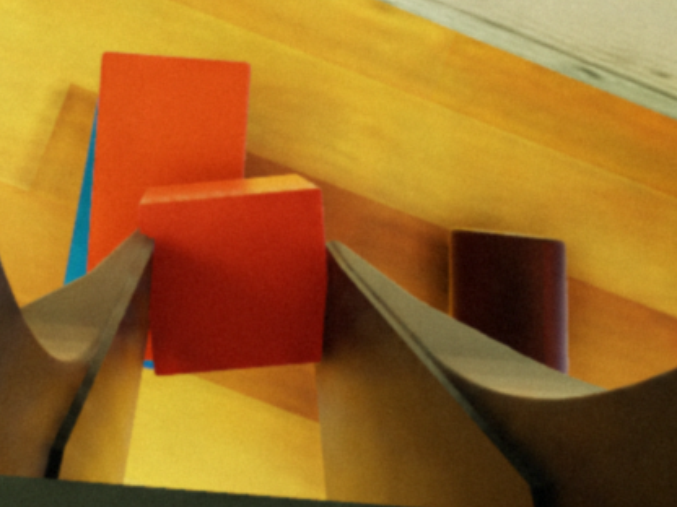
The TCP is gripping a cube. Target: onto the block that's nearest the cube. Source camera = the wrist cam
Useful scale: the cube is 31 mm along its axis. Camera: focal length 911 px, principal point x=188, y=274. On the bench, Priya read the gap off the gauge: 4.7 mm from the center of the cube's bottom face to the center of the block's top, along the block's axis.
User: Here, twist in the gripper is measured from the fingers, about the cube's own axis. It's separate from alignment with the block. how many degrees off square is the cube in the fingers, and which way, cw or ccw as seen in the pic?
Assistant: 10° ccw
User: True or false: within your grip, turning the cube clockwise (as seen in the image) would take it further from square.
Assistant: False
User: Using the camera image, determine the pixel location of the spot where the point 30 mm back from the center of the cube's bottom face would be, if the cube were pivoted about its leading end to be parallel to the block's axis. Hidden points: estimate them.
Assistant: x=241, y=247
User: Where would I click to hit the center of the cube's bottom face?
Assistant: x=228, y=253
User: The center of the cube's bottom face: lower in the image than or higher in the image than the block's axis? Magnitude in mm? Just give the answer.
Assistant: lower, 9.1 mm
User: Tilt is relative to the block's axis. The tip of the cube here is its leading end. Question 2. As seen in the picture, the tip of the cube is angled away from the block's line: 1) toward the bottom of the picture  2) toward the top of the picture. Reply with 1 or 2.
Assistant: 2
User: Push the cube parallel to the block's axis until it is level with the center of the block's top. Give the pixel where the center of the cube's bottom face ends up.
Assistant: x=226, y=254
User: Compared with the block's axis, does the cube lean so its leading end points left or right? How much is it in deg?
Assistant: right, 1 deg
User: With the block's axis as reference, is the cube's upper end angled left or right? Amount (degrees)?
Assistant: left, 1 deg
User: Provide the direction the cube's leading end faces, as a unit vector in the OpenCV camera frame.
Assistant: [0.00, -0.17, 0.99]
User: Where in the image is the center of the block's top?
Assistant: x=166, y=207
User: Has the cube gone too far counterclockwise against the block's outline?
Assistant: Yes
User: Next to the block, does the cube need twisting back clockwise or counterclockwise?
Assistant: clockwise
